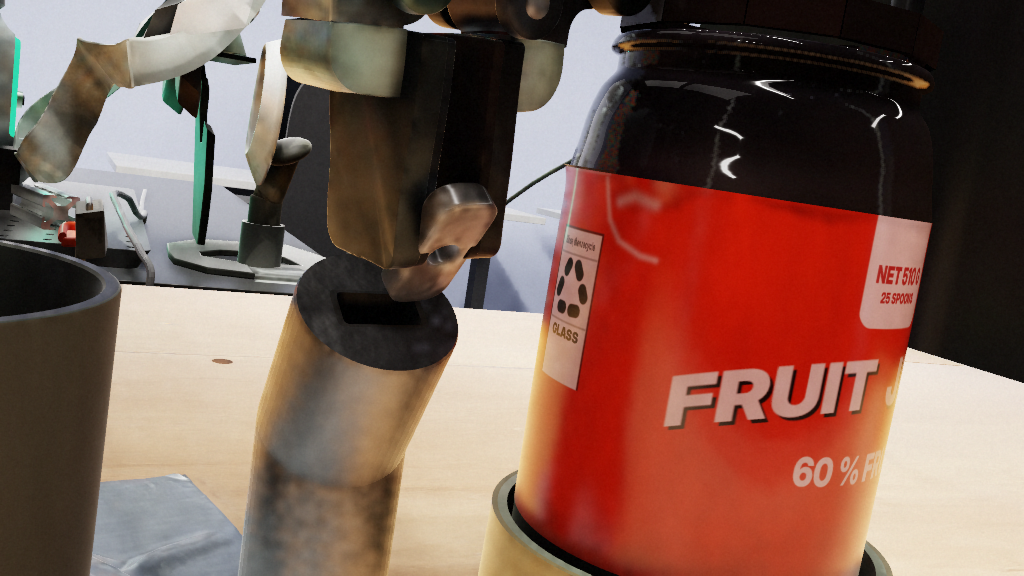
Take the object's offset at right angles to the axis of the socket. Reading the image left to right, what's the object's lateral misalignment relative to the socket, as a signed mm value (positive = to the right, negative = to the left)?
+3 mm

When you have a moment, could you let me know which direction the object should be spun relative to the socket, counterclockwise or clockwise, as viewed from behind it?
Clockwise

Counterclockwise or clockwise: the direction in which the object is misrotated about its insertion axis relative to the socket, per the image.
counterclockwise

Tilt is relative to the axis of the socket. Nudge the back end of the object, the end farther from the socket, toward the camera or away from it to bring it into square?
Away from it

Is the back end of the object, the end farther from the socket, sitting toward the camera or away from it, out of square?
Toward the camera

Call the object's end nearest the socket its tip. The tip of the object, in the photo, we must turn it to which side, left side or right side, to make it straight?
right

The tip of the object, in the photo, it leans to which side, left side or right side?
left

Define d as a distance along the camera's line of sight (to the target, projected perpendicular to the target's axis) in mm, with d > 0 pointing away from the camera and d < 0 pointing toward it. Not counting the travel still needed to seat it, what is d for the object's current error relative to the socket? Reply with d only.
4

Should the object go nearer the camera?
Yes

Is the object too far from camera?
Yes
